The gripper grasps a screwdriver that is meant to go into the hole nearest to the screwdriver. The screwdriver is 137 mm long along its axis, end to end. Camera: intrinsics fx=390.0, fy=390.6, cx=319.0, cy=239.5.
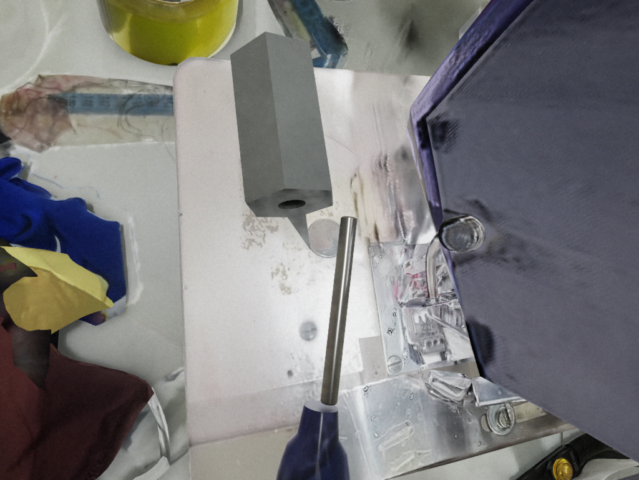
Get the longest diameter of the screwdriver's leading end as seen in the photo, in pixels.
17 px
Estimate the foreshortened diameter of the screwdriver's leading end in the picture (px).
2 px
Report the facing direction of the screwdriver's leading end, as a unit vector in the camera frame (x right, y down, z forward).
[0.10, -0.99, 0.08]
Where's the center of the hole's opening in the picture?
(291, 204)
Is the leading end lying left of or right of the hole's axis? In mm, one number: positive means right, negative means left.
15.1
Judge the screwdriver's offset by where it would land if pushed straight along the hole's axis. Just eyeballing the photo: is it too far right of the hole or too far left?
It's too far right.
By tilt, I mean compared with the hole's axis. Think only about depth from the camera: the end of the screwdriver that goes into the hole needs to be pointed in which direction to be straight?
Away from the camera
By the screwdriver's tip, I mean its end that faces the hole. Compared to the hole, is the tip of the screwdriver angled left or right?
Right.
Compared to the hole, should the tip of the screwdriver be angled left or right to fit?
Left.
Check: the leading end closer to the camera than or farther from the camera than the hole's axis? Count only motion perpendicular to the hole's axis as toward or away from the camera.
Farther
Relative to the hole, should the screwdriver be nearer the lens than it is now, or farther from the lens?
Nearer
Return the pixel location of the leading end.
(349, 217)
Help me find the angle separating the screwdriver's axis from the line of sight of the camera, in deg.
82°
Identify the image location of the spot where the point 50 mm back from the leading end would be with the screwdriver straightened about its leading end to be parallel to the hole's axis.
(379, 401)
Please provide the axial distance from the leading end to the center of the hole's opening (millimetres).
2.8 mm
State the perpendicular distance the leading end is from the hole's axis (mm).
18.4 mm
